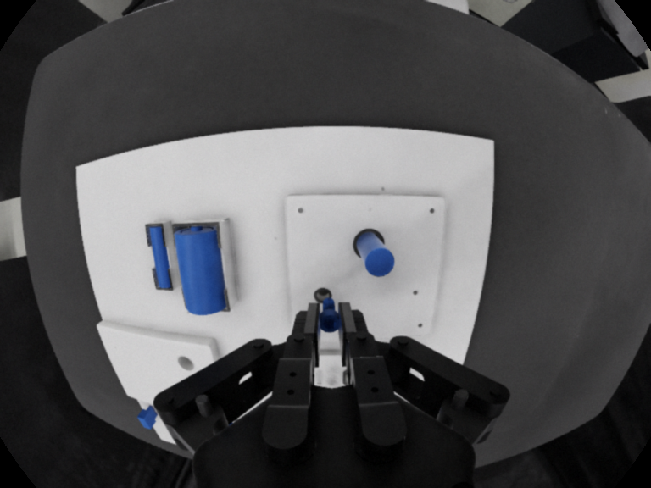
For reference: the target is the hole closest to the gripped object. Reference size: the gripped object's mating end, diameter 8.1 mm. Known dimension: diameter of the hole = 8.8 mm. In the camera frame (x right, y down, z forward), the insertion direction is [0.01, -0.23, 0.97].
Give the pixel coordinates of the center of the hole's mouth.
[322, 295]
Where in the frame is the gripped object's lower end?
[328, 302]
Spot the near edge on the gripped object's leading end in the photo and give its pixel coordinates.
[328, 297]
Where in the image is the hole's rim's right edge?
[329, 295]
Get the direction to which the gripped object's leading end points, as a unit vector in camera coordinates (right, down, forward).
[0.00, -0.24, 0.97]
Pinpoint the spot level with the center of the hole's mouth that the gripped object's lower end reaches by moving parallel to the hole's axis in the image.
[328, 298]
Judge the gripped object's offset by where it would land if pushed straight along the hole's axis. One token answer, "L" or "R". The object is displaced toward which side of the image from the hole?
R
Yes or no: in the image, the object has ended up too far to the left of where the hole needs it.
No
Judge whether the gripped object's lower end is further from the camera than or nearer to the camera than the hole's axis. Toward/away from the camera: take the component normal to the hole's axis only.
Further
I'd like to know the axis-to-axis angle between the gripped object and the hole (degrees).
0.8 degrees
